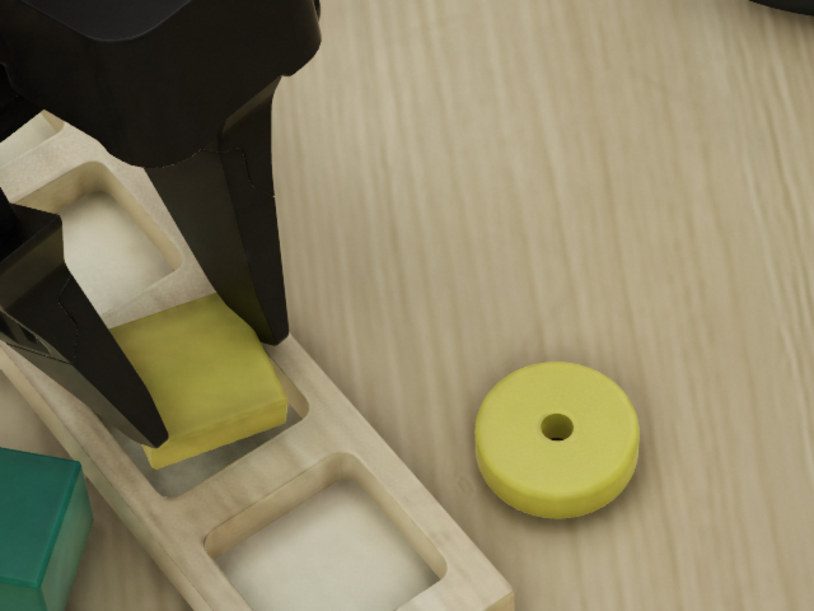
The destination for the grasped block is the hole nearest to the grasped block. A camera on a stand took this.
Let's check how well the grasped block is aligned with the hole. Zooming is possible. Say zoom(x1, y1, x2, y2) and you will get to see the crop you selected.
zoom(10, 160, 400, 550)
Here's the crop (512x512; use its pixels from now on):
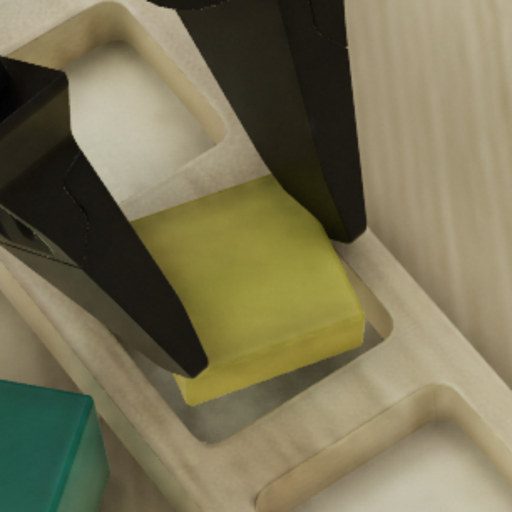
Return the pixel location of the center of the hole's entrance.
(239, 310)
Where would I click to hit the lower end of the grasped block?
(240, 301)
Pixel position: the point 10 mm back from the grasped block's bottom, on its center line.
(242, 272)
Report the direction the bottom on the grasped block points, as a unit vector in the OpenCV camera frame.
[-0.09, 0.51, 0.86]
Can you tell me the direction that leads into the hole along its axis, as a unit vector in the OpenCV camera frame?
[0.03, 0.57, 0.82]
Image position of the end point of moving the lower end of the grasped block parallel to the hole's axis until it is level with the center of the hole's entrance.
(242, 312)
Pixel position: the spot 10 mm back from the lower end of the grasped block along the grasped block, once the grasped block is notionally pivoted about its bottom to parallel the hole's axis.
(235, 267)
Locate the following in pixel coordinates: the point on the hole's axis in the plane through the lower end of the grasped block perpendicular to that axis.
(237, 298)
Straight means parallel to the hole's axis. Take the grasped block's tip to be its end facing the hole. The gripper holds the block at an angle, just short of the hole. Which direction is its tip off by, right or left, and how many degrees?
Left, 6 degrees
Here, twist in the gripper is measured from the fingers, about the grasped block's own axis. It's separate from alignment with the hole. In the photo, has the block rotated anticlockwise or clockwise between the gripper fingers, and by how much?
It has rotated 22° clockwise between the fingers.
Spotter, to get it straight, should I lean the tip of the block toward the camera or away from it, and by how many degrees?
Toward the camera, 6°
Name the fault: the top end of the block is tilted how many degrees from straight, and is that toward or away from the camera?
6 degrees toward the camera
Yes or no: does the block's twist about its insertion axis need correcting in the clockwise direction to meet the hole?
No
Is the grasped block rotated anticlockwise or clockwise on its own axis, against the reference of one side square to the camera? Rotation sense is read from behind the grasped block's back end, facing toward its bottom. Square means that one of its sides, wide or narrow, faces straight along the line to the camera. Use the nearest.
anticlockwise
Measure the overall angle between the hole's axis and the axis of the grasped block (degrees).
8°
